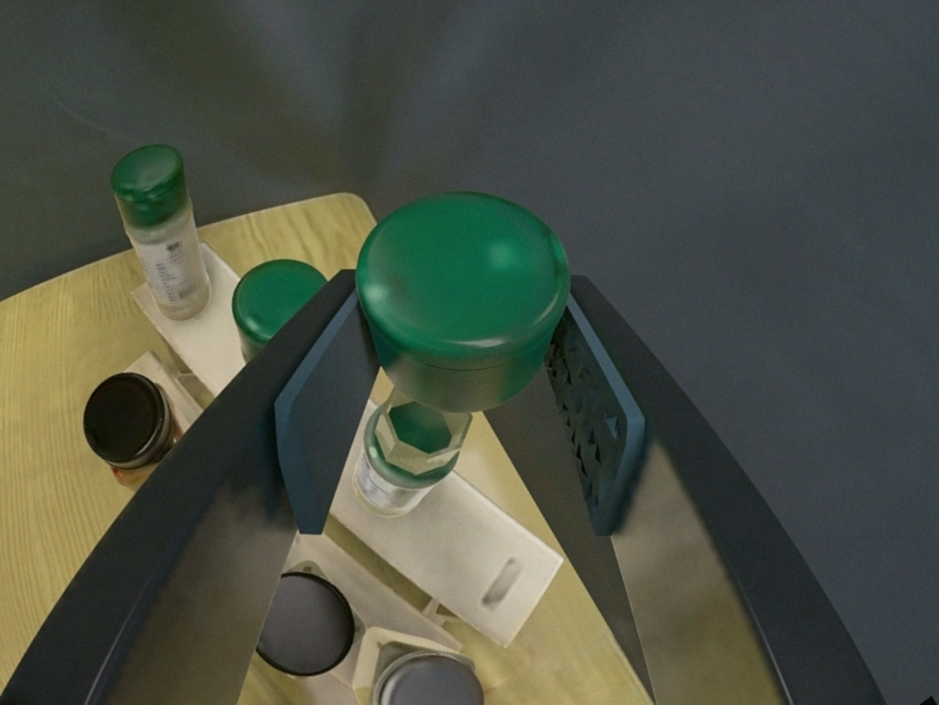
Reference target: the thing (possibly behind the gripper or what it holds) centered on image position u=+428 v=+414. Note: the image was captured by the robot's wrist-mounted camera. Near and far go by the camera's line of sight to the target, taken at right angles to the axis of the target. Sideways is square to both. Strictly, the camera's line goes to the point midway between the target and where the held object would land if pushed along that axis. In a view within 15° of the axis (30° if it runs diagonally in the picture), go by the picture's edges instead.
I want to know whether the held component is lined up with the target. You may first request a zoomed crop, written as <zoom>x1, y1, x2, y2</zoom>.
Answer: <zoom>280, 170, 670, 560</zoom>
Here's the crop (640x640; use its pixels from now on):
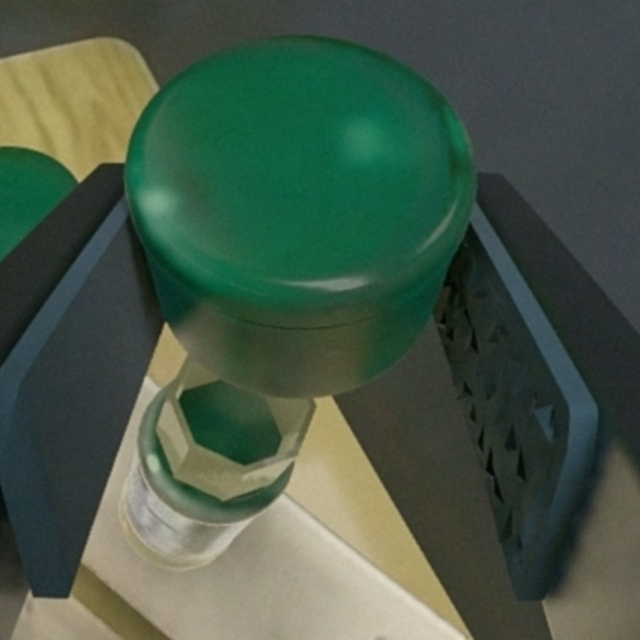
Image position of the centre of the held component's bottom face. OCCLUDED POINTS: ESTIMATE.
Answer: [297, 269]
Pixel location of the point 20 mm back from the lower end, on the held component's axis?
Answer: [301, 164]
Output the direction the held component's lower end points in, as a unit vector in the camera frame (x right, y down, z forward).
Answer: [-0.03, 0.49, 0.87]
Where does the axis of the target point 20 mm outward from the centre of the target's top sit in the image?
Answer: [269, 356]
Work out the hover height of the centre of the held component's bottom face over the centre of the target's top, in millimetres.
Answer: 54.6 mm
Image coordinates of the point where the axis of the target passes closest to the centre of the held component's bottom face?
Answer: [335, 241]
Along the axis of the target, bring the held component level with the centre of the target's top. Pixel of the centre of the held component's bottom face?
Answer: [216, 423]
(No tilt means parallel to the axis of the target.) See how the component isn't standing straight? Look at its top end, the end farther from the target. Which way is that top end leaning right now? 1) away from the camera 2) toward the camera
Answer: 2
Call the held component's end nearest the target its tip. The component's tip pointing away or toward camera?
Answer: away
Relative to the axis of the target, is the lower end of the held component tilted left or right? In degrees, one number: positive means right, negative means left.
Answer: 13
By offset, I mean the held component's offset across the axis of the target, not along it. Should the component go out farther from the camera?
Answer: Yes
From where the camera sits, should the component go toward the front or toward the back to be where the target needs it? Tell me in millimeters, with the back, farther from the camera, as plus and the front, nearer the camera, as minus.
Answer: +6.8 mm
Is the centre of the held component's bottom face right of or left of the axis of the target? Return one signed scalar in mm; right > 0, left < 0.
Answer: -2.5
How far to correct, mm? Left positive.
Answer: -2.5 mm
